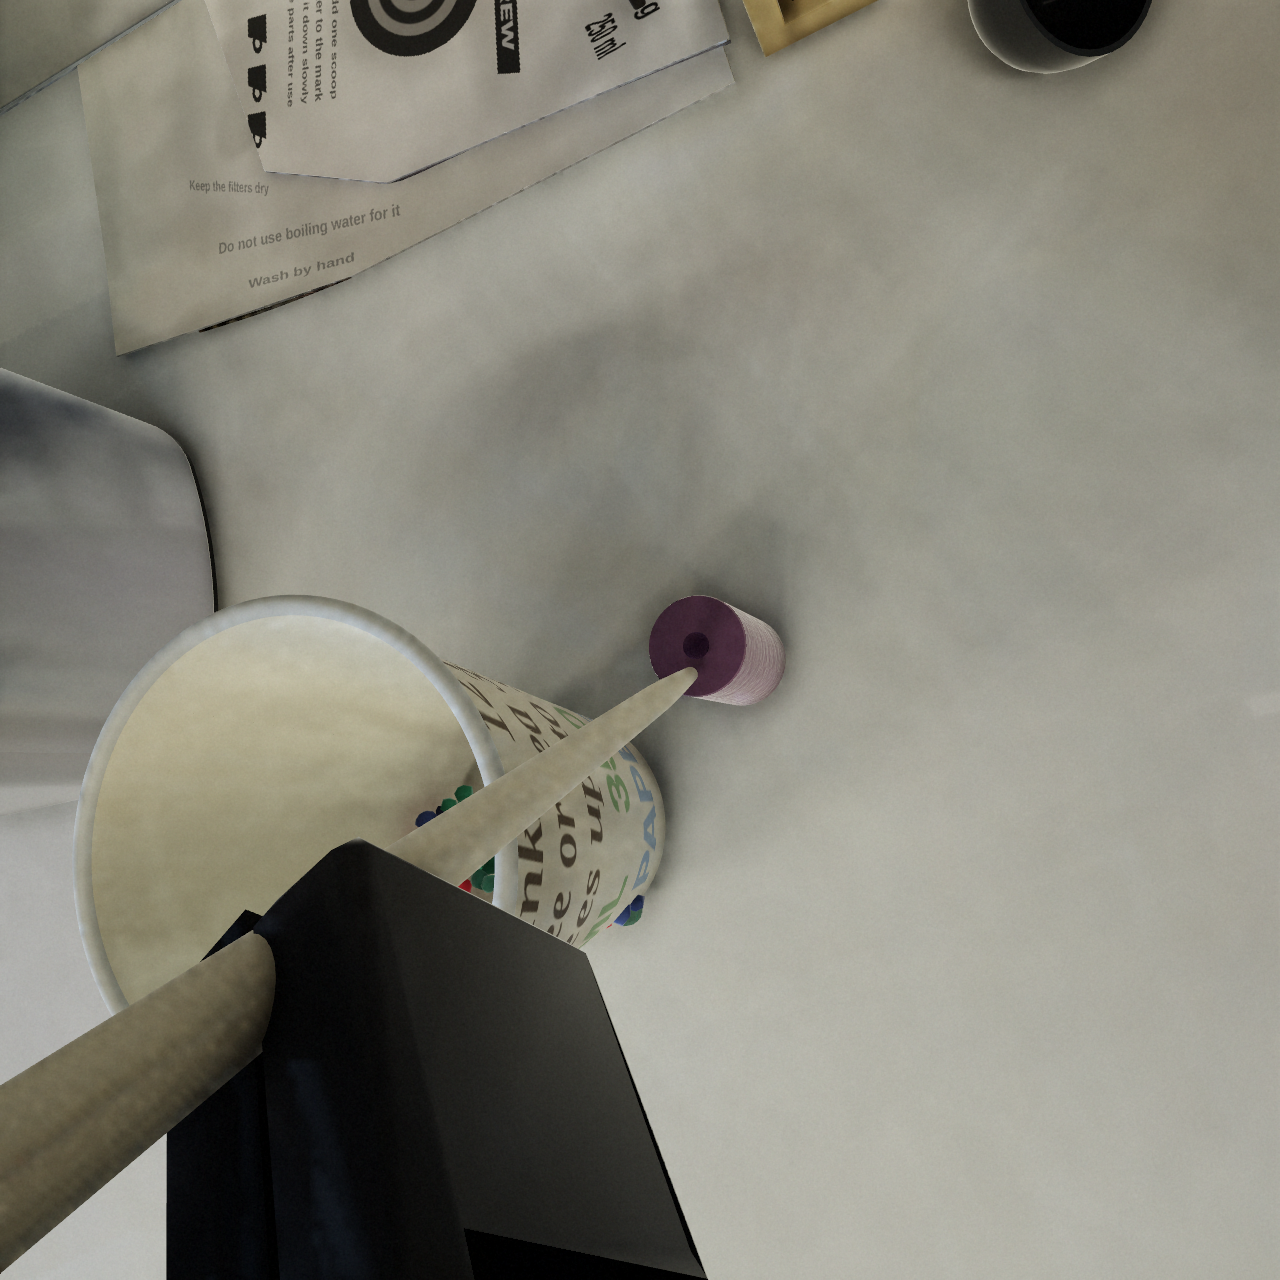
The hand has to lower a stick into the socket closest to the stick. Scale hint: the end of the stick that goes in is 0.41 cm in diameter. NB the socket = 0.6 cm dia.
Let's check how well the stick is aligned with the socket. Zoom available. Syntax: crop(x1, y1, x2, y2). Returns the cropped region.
crop(630, 600, 790, 760)
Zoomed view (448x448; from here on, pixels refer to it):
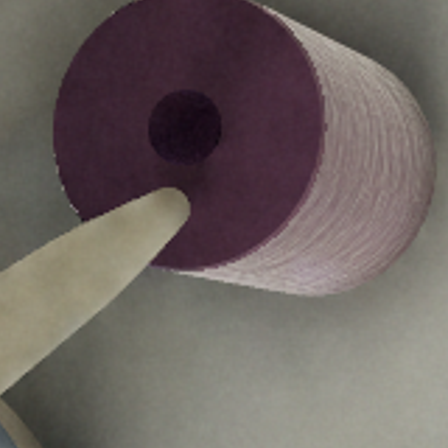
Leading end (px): [169, 208]
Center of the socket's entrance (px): [184, 127]
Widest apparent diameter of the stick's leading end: 44 px
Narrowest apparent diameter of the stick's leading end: 43 px
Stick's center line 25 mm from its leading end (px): [124, 240]
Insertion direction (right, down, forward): [0.36, 0.11, 0.93]
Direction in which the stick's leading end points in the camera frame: [0.17, -0.06, 0.98]
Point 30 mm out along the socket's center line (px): [50, 82]
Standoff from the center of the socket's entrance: 3.2 mm
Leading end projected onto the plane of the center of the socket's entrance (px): [182, 211]
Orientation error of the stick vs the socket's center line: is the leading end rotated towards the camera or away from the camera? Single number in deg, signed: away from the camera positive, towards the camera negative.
13
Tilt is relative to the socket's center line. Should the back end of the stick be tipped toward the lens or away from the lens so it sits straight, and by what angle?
Away from the lens, 13°
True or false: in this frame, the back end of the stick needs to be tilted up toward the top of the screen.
True
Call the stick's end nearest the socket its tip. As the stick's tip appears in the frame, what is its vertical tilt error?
Tip tilted up
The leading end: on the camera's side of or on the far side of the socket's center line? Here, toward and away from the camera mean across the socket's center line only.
Camera's side
